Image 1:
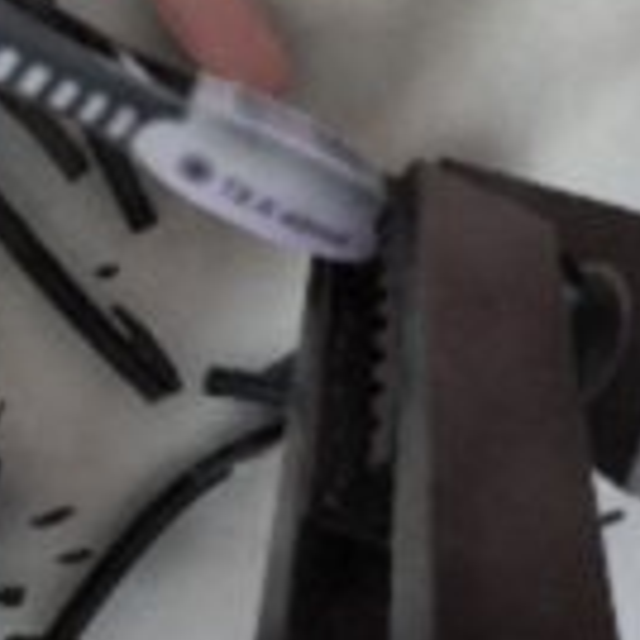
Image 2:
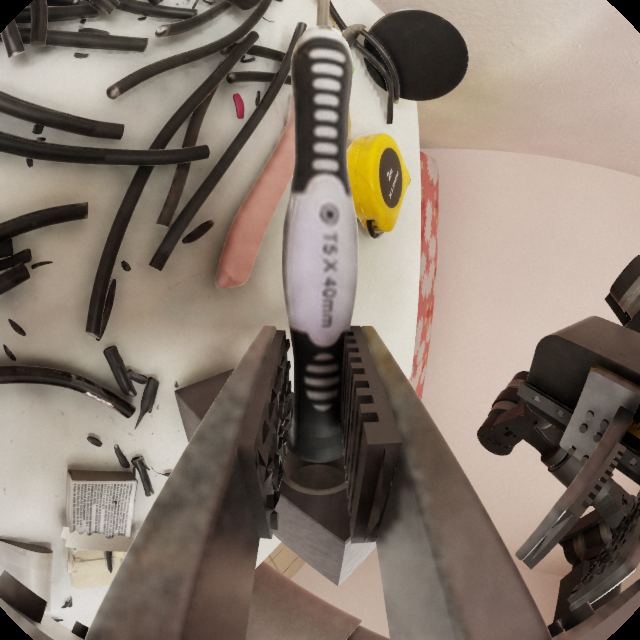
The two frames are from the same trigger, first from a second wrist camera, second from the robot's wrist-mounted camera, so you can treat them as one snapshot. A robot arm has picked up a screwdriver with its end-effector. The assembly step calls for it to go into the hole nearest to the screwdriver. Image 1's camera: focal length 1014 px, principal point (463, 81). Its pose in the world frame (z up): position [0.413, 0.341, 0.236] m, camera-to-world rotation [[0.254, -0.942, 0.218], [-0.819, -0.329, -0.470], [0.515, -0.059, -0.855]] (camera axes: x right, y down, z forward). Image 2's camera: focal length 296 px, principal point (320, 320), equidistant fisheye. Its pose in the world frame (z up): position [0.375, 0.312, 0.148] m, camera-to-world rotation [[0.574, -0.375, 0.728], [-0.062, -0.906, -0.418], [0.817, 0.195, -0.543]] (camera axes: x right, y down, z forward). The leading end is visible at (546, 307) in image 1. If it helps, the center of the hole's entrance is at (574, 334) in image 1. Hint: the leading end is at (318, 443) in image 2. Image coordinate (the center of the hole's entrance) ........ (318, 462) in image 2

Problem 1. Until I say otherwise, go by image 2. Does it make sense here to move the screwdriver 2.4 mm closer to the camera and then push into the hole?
Yes. It's already straight, so go ahead.
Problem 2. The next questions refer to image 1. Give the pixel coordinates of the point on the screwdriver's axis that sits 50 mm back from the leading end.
(249, 161)
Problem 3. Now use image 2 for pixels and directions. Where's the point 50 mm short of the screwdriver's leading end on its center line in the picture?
(320, 249)
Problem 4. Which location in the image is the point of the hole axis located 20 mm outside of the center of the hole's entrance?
(319, 405)
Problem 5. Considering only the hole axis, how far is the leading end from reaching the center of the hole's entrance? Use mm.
5.3 mm
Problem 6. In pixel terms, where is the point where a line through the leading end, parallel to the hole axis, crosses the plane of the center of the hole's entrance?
(318, 456)
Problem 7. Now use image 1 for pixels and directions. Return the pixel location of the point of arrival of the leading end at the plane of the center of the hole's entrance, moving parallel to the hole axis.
(573, 320)
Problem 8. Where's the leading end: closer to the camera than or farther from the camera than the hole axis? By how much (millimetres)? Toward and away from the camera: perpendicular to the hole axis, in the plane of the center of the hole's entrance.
farther, 1.7 mm
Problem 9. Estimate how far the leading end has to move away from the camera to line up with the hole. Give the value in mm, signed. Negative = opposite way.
-1.7
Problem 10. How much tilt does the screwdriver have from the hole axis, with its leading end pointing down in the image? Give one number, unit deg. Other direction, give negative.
+1
